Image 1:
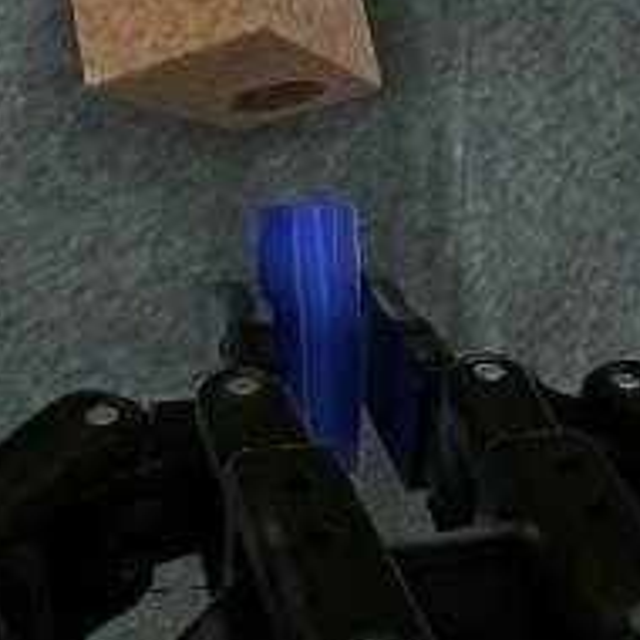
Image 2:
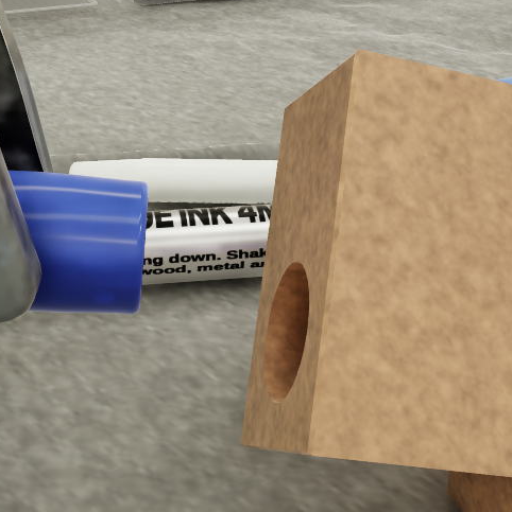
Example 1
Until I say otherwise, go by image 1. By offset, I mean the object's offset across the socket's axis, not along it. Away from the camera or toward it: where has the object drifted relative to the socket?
Toward it

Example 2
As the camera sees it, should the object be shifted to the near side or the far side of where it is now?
the far side

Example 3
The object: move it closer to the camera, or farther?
Farther

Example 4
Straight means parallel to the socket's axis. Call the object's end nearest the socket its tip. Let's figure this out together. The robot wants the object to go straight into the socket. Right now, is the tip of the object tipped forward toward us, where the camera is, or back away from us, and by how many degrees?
Forward toward us, 8 degrees.

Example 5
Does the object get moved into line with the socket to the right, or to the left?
left

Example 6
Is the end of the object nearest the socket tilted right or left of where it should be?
right
